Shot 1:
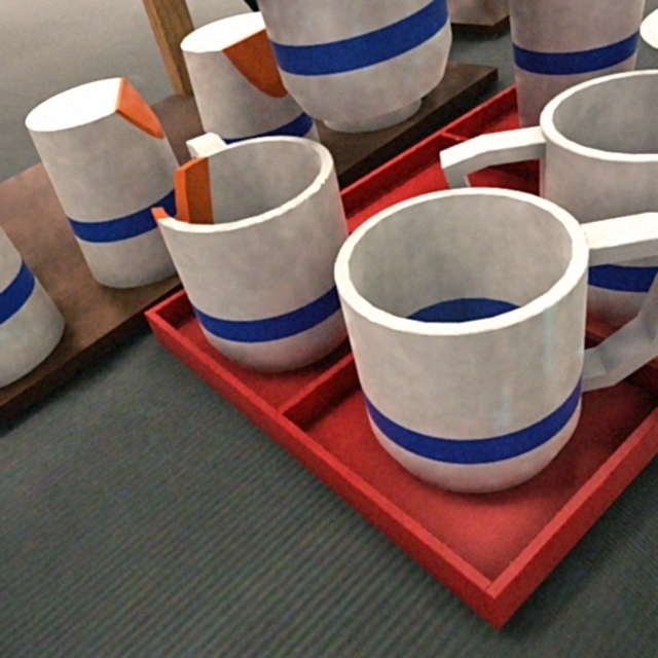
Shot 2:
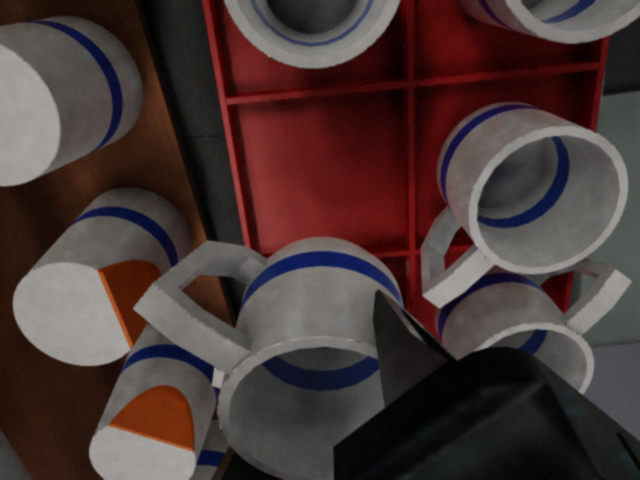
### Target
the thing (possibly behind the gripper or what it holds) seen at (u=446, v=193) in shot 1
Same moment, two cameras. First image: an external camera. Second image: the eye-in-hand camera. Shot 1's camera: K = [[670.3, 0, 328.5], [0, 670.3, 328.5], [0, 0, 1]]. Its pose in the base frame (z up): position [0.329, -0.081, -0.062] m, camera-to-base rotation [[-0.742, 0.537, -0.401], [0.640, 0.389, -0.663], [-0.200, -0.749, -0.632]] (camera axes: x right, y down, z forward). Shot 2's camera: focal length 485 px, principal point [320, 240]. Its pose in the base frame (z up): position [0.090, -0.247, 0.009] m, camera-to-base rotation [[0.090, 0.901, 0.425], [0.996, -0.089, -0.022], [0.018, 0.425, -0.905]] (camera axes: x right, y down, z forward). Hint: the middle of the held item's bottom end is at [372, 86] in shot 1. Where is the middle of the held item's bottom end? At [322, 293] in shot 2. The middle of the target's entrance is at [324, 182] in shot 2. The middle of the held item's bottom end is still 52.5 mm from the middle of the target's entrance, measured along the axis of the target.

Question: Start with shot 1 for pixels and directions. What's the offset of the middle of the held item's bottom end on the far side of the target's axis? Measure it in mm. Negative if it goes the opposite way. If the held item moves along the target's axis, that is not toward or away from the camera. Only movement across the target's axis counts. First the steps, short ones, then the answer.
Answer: Shot 1: leading end at [372, 86], target at [446, 193]
Shot 2: leading end at [322, 293], target at [324, 182]
Let g be the gap along the axis, d the offset away from shot 1's camera, and s the offset to the right in shot 1
s ≈ -21.5 mm
In shot 1 it looks 38.2 mm out along the axis: 0.87 g + 0.5 d + 0.02 s = 38.2
In shot 2 it looks 40.6 mm out along the axis: 0.32 g - 0.64 d - 0.7 s = 40.6
Solving: g = 52.3 mm, d = -13.8 mm
So: -13.8
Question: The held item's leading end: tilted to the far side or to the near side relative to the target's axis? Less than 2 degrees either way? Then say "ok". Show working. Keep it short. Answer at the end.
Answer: Leading end at [372, 86]
20 mm back along its center line: [358, 25]
If it were straight, that would be at [361, 24]
The difference has a component of 0.4 px to the near side
At about 0.97 px/mm, that's 0.4 / 0.97 = 0.4 mm
Its back end leans asin(0.4 / 20) = 1° that way, so its leading end points to the far side
So: ok
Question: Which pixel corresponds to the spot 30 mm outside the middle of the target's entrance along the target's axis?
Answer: [439, 121]
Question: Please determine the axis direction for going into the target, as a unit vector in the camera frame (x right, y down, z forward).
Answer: [0.20, 0.75, 0.63]
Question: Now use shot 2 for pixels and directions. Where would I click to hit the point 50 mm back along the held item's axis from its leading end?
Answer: [322, 396]
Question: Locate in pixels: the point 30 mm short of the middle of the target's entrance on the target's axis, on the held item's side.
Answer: [326, 207]
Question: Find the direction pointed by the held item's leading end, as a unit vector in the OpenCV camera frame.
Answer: [0.00, -0.48, 0.88]
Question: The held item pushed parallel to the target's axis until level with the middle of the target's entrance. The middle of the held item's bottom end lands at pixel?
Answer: [319, 234]
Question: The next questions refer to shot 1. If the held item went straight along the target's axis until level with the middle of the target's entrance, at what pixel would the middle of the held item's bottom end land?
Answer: [393, 220]
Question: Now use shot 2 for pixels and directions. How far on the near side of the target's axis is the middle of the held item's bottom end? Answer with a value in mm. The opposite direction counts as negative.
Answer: -25.3
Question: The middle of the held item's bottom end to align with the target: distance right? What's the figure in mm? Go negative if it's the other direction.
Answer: +3.6
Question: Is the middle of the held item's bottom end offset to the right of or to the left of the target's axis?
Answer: Left
